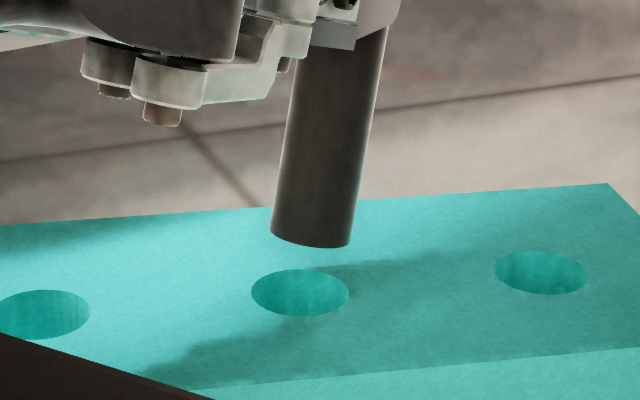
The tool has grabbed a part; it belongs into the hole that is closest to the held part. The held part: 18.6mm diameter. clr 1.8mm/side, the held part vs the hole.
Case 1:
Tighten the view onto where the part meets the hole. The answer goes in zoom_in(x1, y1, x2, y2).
zoom_in(180, 30, 540, 390)
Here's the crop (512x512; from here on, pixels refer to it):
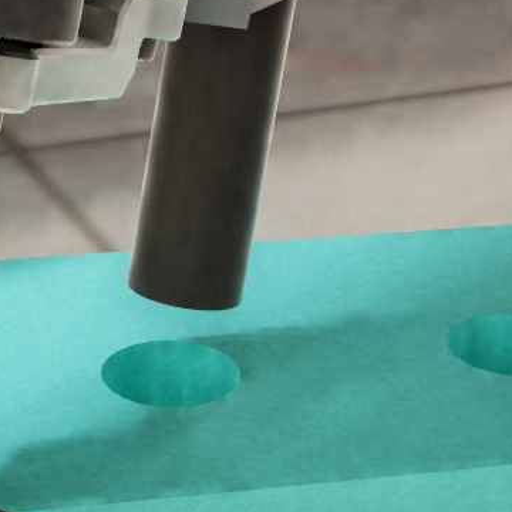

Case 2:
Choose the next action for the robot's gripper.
Swing the part's upper end 7.9° to the left and 10.3° nearer to the camera, pivoting on its bottom. Move the part 2 mm to the left and 4 mm nearer to the camera. Then push it straight in.

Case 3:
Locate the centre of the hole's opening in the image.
[170, 372]

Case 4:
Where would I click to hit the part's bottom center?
[184, 292]

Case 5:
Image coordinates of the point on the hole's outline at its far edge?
[171, 340]

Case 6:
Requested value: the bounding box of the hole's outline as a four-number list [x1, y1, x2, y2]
[100, 340, 240, 407]

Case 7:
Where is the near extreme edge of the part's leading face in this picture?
[185, 309]

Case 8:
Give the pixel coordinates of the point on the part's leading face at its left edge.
[126, 283]

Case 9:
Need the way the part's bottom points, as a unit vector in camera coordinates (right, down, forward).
[-0.16, 0.95, 0.25]

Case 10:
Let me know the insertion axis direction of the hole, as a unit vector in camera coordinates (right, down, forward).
[-0.03, 0.91, 0.42]

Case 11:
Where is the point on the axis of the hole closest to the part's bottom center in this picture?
[172, 303]

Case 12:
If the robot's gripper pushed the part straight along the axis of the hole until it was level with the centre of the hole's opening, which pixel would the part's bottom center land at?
[182, 361]
